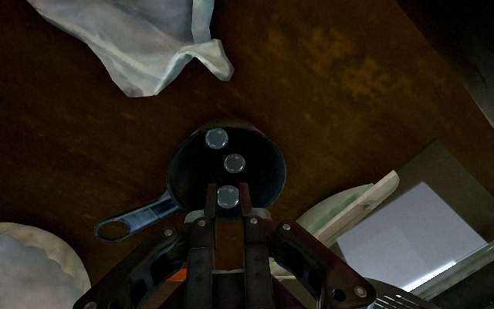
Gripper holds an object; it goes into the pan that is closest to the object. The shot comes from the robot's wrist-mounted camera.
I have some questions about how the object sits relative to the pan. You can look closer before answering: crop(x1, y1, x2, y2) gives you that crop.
crop(100, 80, 290, 270)
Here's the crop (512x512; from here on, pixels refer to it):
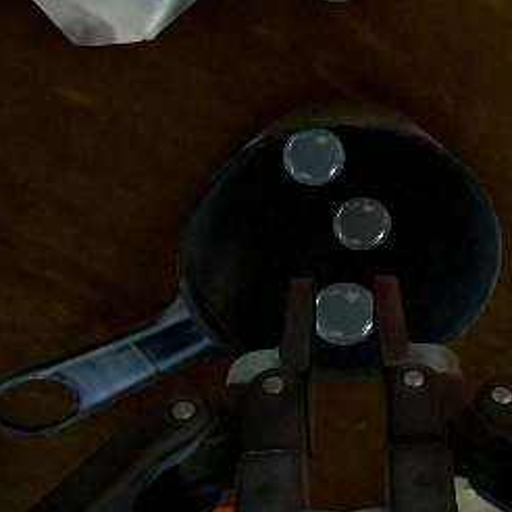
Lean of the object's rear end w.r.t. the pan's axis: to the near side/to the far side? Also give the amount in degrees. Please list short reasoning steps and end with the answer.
Leading end at (344, 306)
10 mm back along its center line: (344, 328)
If it were straight, that would be at (344, 329)
The difference has a component of 1.0 px to the near side
At about 2.93 px/mm, that's 1.0 / 2.93 = 0.3 mm
Its rear end leans asin(0.3 / 10) = 2° that way, so its leading end points to the far side
=> near side, 2°
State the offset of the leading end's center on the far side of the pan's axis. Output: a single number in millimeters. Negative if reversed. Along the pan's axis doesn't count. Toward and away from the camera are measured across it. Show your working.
Leading end at (344, 306), pan at (341, 264)
Gap along the axis ≈ 6.0 mm
Pushed straight in, it lands at (344, 293)
Its miss has a component of 29.1 px to the far side
Scale that way ≈ 2.88 px/mm
Offset = 29.1 / 2.88 = 10.1 mm
=> 10.1
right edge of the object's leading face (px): (376, 306)
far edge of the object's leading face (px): (344, 332)
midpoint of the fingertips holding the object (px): (344, 304)
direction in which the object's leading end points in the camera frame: [-0.07, -0.46, 0.88]
